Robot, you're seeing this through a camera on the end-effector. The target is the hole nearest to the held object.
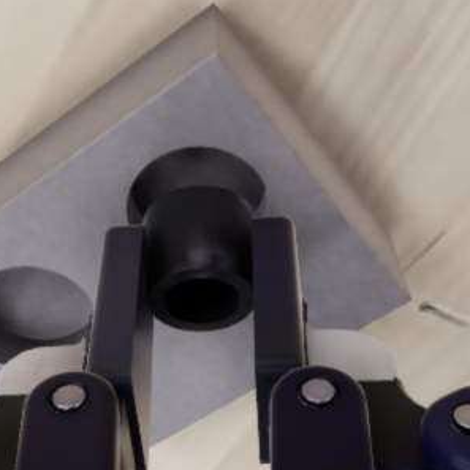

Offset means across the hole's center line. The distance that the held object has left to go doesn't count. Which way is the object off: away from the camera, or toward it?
away

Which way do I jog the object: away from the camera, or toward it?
toward

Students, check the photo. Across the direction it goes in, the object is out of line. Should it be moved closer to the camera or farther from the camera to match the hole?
Closer

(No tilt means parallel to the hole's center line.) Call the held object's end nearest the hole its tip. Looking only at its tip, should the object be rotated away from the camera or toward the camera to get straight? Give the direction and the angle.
Away from the camera, 18°
